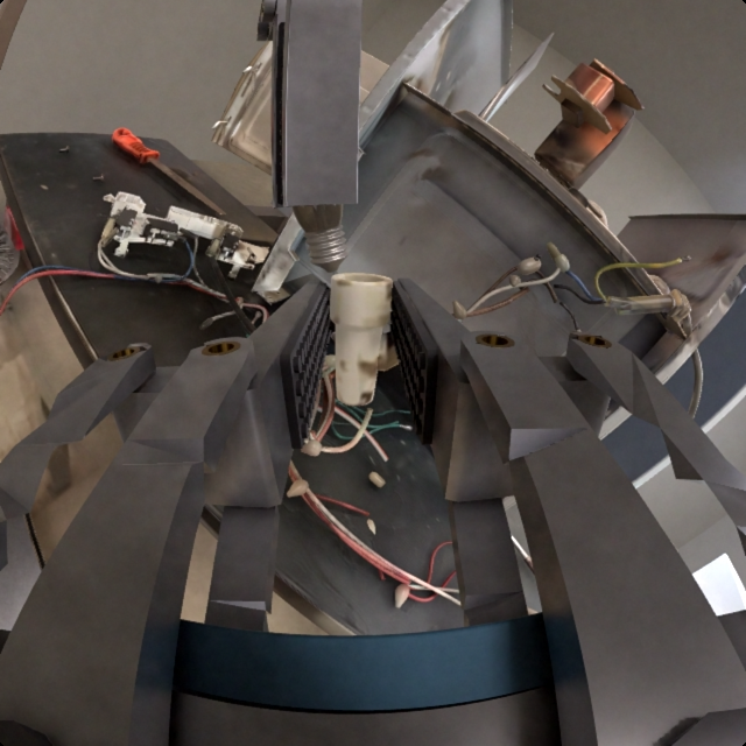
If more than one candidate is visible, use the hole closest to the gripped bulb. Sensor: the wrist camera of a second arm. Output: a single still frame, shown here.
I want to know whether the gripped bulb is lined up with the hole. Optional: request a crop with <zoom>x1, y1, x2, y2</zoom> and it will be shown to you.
<zoom>250, 130, 440, 320</zoom>
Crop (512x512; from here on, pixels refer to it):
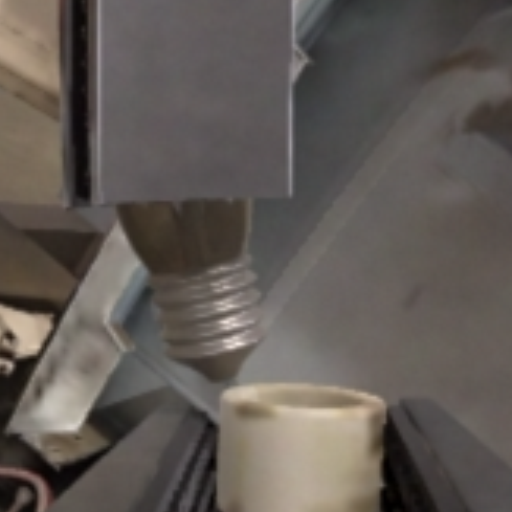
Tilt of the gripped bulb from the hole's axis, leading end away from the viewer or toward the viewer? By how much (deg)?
Away, 5°
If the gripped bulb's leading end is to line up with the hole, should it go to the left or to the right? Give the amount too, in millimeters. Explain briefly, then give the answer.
Leading end at [224, 379], hole at [303, 396]
Gap along the axis ≈ 1.6 mm
Pushed straight in, it lands at [223, 390]
Its miss has a component of 79.8 px to the left
Scale that way ≈ 7.7 px/mm
Offset = 79.8 / 7.7 = 10.4 mm
So: Right, 10.4 mm
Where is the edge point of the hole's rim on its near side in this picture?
[305, 406]
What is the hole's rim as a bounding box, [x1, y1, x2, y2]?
[244, 386, 362, 407]
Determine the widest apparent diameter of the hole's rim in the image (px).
119 px
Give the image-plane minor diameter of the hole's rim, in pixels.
20 px
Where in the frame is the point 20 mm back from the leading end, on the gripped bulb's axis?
[190, 230]
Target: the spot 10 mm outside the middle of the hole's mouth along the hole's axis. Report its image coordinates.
[308, 320]
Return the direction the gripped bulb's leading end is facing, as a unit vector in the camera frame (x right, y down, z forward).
[0.18, 0.84, 0.51]
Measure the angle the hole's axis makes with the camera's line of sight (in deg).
80°
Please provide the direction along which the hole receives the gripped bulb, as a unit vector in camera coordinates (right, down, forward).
[-0.07, 0.91, 0.42]
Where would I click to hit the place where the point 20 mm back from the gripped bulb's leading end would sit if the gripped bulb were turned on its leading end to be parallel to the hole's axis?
[232, 226]
